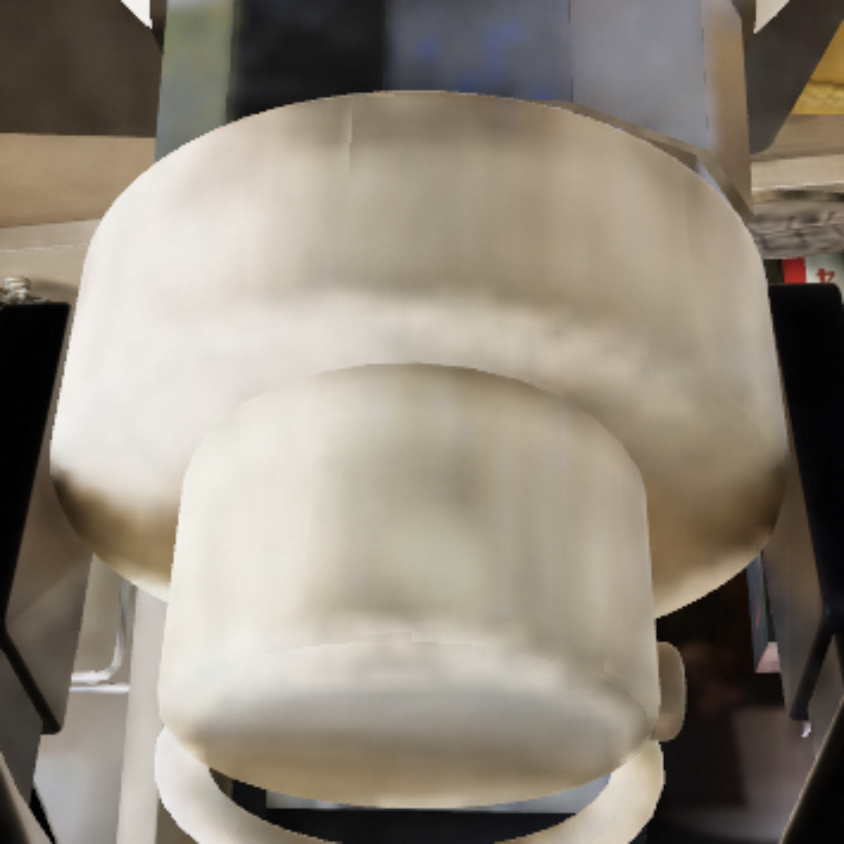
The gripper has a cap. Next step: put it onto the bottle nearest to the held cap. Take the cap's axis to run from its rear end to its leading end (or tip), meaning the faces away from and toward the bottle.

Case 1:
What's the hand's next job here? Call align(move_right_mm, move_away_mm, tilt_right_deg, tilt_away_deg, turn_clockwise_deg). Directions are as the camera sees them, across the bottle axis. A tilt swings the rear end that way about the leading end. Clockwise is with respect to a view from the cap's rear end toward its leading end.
align(2.5, 0.5, 0, 15, 0)
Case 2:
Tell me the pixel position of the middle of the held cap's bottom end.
(425, 316)
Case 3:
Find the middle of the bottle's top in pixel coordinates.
(450, 234)
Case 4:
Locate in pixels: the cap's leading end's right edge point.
(760, 322)
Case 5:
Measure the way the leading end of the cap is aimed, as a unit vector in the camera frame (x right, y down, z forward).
[0.01, -0.83, 0.56]
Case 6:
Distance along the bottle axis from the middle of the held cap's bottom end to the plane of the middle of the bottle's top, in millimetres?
9.6 mm
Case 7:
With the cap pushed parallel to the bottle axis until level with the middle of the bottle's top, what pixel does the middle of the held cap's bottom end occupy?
(426, 232)
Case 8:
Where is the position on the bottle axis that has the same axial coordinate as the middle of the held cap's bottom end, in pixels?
(449, 318)
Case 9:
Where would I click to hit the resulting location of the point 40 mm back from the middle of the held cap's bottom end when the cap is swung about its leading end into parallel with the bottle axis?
(418, 708)
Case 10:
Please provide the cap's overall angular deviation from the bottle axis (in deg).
14.7°
